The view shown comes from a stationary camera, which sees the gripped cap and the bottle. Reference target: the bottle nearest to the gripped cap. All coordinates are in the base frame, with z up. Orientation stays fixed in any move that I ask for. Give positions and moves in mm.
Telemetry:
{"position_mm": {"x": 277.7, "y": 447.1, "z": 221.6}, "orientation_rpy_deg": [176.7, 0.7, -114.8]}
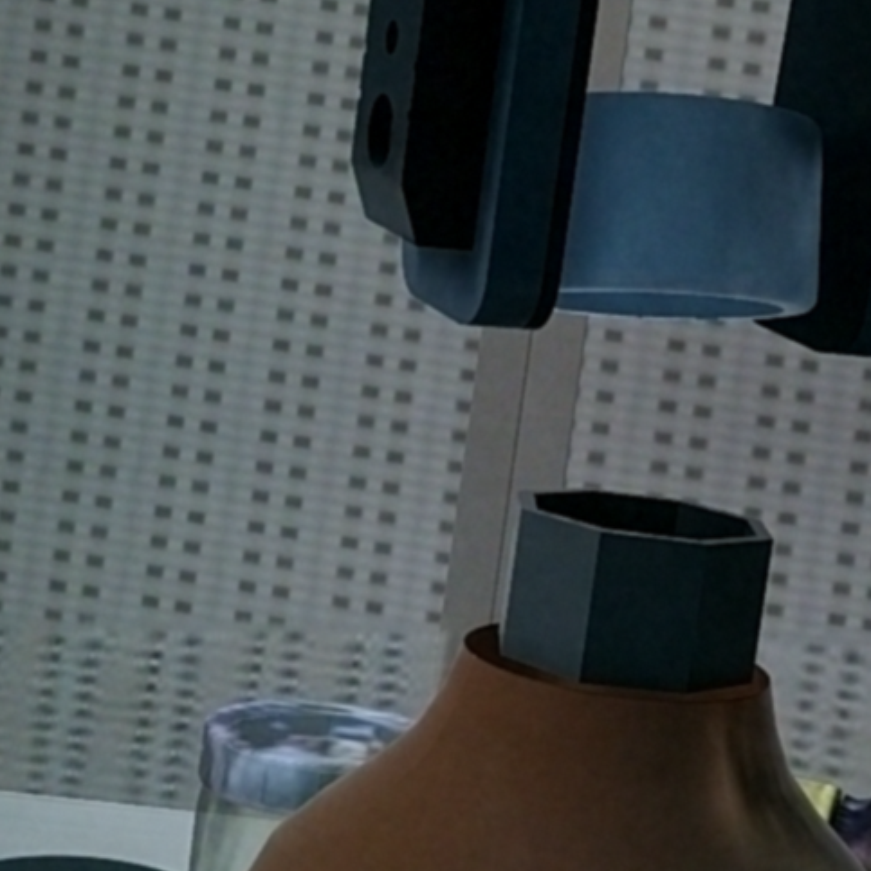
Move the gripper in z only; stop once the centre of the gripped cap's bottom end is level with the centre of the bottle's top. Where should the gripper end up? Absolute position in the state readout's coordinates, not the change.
{"x": 277.7, "y": 447.1, "z": 203.0}
